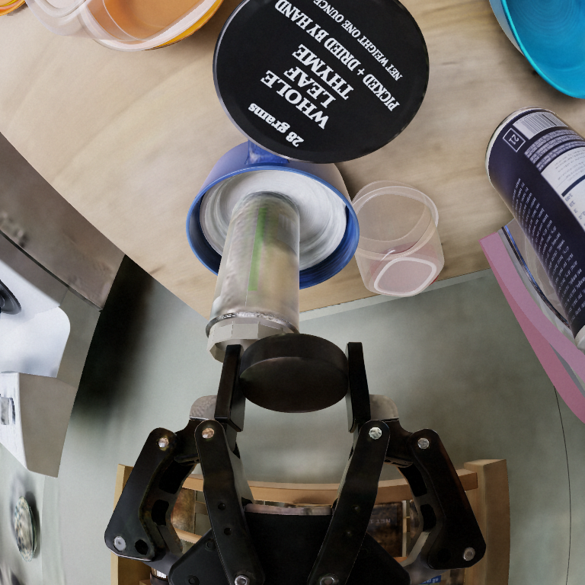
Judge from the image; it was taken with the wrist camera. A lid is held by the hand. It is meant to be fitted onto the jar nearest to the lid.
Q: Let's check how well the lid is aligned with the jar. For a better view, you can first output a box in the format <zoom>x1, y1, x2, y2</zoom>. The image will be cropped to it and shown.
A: <zoom>160, 230, 430, 500</zoom>
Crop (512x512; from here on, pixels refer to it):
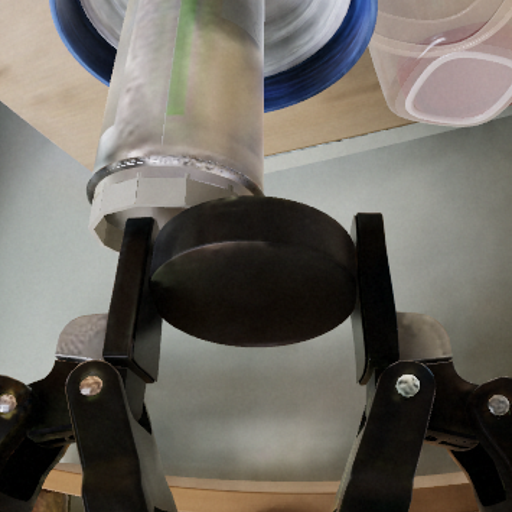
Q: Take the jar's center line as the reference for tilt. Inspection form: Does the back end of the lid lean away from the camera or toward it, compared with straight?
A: The back end leans 14° toward the camera.
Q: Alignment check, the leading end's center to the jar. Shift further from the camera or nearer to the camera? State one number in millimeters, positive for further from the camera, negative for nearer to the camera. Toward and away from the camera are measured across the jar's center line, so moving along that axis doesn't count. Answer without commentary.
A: 4.8
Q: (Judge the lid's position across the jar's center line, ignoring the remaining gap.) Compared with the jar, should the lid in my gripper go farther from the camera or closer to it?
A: It should go farther from the camera.
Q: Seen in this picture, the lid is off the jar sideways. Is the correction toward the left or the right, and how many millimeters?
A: Toward the left, 21.0 mm
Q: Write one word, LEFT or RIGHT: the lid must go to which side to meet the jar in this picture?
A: LEFT
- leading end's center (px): (254, 261)
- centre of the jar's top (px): (172, 240)
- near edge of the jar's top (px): (167, 203)
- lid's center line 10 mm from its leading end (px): (253, 295)
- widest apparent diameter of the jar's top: 167 px
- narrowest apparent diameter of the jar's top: 62 px
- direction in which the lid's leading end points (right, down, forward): [0.02, -0.65, 0.76]
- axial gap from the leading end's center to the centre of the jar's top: 6.5 mm
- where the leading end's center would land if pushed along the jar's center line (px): (254, 237)
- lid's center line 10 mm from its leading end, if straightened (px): (254, 299)
